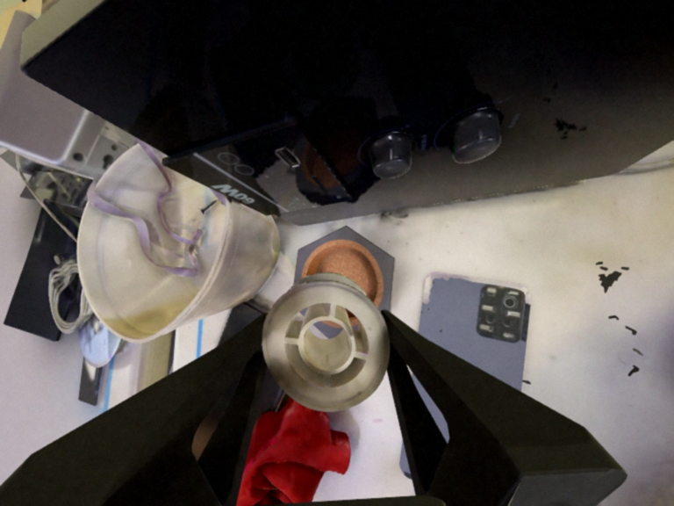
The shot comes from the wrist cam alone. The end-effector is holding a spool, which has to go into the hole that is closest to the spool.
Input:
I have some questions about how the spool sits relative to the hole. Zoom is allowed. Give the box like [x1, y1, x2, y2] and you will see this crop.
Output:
[180, 210, 450, 480]
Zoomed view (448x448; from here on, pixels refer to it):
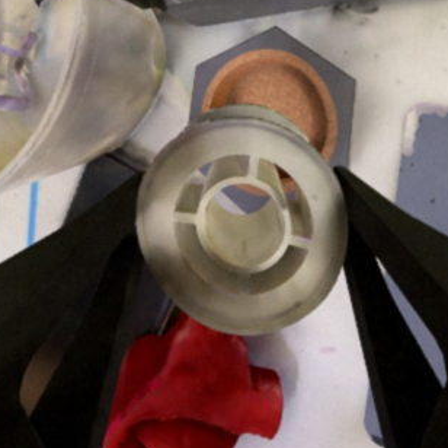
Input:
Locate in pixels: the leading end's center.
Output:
[243, 186]
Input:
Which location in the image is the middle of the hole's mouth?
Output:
[264, 120]
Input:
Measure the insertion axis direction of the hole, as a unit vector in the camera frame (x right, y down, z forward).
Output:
[0.28, 0.12, 0.95]
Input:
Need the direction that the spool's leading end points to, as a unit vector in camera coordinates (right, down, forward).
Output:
[-0.03, 0.01, 1.00]
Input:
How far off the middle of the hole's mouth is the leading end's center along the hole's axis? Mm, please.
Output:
Hard to tell from this far: about 33 to 51 mm. A closer look would settle it.
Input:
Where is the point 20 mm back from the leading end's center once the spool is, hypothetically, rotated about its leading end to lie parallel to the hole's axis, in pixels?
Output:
[221, 198]
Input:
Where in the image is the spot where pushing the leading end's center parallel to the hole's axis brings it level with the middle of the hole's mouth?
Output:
[271, 170]
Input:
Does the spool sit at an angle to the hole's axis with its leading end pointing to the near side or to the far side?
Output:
far side
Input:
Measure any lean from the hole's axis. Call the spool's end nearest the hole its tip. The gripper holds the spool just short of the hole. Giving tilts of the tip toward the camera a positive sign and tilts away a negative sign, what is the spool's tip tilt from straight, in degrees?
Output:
-16°
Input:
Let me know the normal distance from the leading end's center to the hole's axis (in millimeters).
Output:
23 mm
